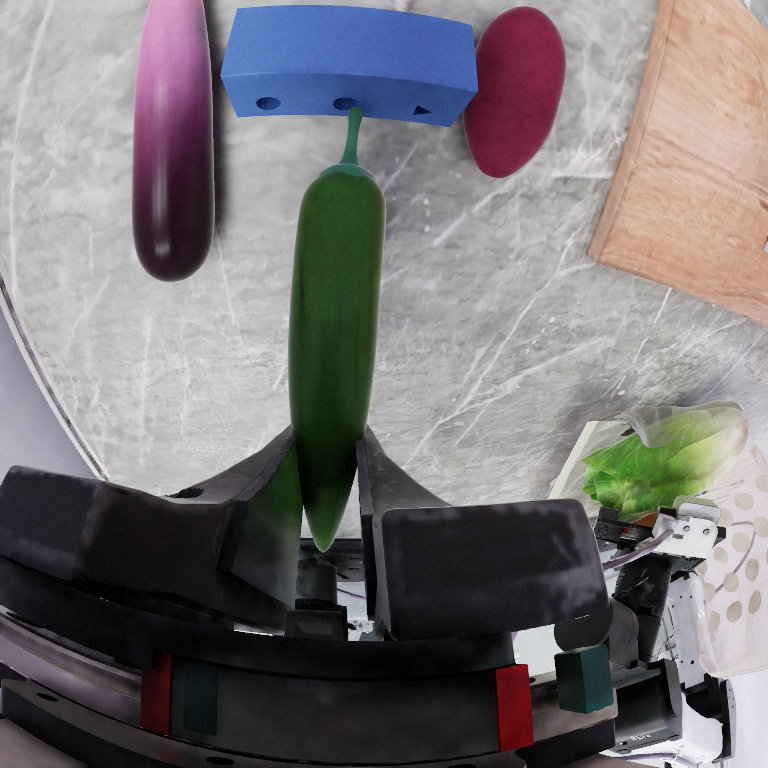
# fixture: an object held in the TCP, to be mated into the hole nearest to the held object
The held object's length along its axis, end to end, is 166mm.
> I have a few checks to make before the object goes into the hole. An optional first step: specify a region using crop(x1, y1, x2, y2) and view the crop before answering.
crop(290, 50, 400, 160)
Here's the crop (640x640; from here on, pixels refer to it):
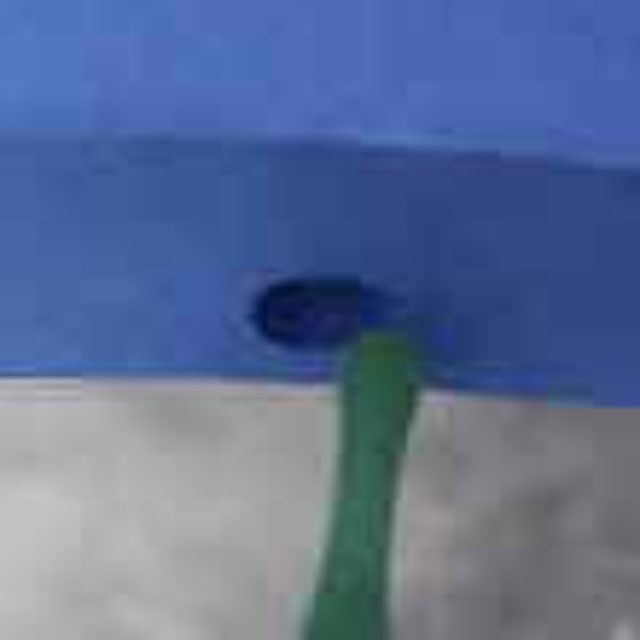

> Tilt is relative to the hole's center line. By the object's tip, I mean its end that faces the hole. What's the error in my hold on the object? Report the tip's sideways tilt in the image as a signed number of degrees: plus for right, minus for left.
3°

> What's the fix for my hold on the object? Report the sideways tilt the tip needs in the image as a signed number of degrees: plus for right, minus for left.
-3°

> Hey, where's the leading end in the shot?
[385, 347]

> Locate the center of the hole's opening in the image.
[321, 314]

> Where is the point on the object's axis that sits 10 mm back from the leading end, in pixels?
[368, 487]

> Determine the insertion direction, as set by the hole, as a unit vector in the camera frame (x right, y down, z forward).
[0.02, -0.98, -0.18]

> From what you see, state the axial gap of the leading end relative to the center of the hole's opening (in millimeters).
2.0 mm

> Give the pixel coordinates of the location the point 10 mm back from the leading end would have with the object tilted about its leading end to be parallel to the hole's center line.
[378, 487]

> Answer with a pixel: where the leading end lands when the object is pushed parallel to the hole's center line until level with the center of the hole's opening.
[387, 320]
